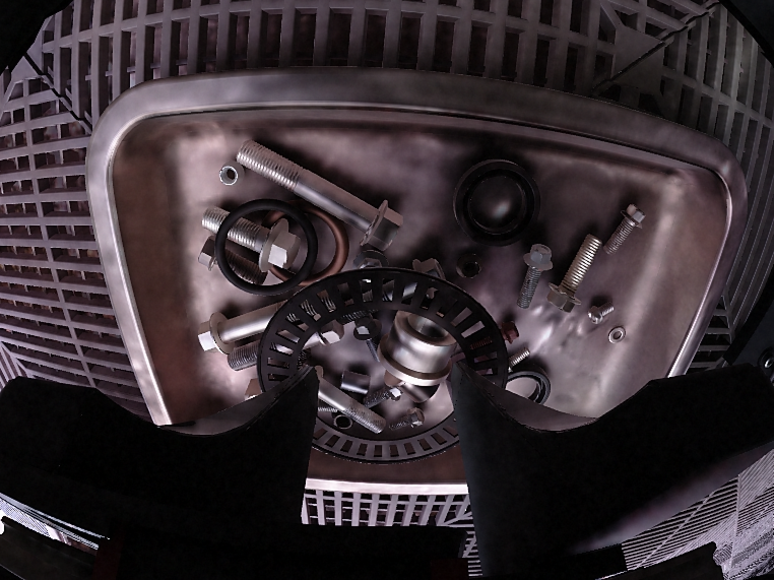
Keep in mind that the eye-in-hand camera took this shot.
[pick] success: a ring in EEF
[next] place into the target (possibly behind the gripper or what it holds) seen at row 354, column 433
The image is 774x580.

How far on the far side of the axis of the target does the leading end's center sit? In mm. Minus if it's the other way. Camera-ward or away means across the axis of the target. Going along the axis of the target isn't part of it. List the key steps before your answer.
Leading end at (382, 382), target at (433, 354)
Gap along the axis ≈ 4.2 mm
Pushed straight in, it lands at (382, 375)
Its miss has a component of 16.8 px away from the camera
Scale that way ≈ 2.06 px/mm
Offset = 16.8 / 2.06 = 8.2 mm
Answer: 8.2
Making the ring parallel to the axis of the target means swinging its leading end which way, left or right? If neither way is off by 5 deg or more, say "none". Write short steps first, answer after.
Leading end at (382, 382)
10 mm back along its center line: (382, 400)
If it were straight, that would be at (381, 400)
The difference has a component of 0.1 px right
At about 2.83 px/mm, that's 0.1 / 2.83 = 0.0 mm
Its back end leans asin(0.0 / 10) = 0° that way
Answer: none
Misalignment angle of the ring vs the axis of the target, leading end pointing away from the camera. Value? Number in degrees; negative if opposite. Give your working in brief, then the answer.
If it were straight, the ring would be seen about 41° from end-on
It's seen about 40° from end-on
Its back end leans 41 - 40 = 1° toward the camera, so its leading end points away from the camera
Answer: 1
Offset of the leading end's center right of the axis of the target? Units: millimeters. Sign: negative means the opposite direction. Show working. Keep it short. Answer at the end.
Leading end at (382, 382), target at (433, 354)
Gap along the axis ≈ 4.2 mm
Pushed straight in, it lands at (382, 375)
Its miss has a component of 51.9 px left
Scale that way ≈ 2.67 px/mm
Offset = 51.9 / 2.67 = 19.4 mm
Answer: -19.4
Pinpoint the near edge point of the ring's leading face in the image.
(369, 266)
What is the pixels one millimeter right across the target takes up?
2.7
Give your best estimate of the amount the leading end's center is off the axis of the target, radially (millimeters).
21.1 mm
